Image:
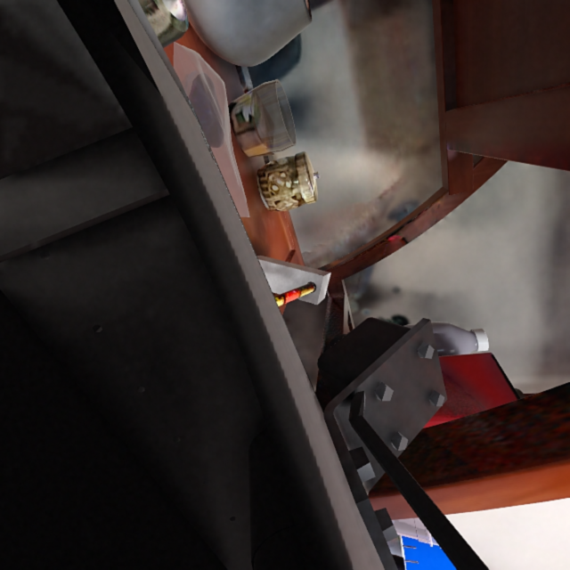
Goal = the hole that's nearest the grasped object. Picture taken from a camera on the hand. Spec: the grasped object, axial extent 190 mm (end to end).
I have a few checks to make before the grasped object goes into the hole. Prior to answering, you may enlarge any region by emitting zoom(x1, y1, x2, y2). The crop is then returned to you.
zoom(260, 230, 360, 330)
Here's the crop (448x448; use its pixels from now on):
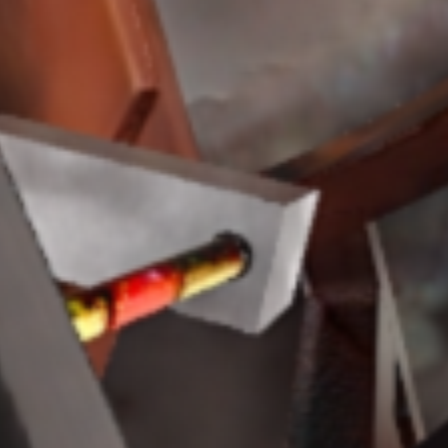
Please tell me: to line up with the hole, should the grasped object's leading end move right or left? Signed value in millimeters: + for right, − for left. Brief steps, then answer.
Leading end at (230, 255), hole at (227, 256)
Gap along the axis ≈ 15.7 mm
Pushed straight in, it lands at (248, 245)
Its miss has a component of 20.1 px right
Scale that way ≈ 5.34 px/mm
Offset = 20.1 / 5.34 = 3.8 mm
Answer: -3.8
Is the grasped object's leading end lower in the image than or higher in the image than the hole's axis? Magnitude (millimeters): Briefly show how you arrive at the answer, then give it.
Leading end at (230, 255), hole at (227, 256)
Gap along the axis ≈ 15.7 mm
Pushed straight in, it lands at (248, 245)
Its miss has a component of 11.4 px up in the image
Scale that way ≈ 5.34 px/mm
Offset = 11.4 / 5.34 = 2.1 mm
Answer: 2.1 mm higher
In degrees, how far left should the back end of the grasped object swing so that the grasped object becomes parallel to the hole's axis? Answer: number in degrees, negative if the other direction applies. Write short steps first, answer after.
Leading end at (230, 255)
30 mm back along its center line: (125, 297)
If it were straight, that would be at (188, 277)
The difference has a component of 67.2 px left
At about 6.39 px/mm, that's 67.2 / 6.39 = 10.5 mm
Its back end leans asin(10.5 / 30) = 20° that way, so its leading end points right
Answer: -20
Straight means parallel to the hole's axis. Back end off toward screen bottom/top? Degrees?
Toward screen bottom, 7°
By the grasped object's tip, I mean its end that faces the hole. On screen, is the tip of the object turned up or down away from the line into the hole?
up
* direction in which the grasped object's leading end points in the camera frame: [0.61, -0.21, 0.76]
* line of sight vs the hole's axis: 14°
